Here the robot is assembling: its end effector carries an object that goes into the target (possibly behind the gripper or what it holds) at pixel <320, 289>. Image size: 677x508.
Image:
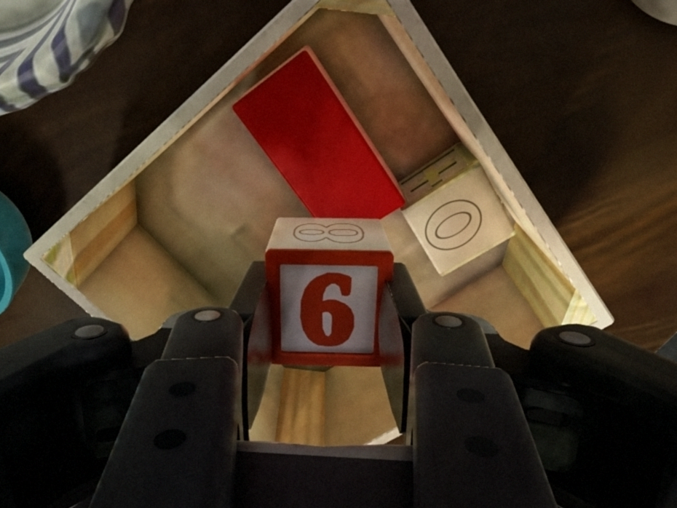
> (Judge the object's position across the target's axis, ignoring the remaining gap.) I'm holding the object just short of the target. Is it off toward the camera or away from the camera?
It's off toward the camera.
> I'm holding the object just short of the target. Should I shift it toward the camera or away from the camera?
I should shift it away from the camera.
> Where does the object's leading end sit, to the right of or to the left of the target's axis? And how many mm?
2.0 mm right
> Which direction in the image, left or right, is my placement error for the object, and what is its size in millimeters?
Right, 2.0 mm
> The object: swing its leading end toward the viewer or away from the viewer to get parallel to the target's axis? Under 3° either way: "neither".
Toward
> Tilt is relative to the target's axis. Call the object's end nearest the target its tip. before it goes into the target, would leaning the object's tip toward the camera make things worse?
no
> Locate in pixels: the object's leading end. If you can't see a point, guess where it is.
[327, 267]
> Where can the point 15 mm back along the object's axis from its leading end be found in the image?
[327, 287]
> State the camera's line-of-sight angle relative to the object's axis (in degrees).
20
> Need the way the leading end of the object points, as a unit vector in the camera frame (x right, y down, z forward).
[0.05, -0.36, 0.93]
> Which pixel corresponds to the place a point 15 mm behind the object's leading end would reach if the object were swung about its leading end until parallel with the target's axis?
[327, 293]
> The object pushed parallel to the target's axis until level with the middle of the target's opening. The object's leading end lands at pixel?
[327, 253]
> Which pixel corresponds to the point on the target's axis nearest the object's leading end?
[319, 304]
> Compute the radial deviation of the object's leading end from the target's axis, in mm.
12.4
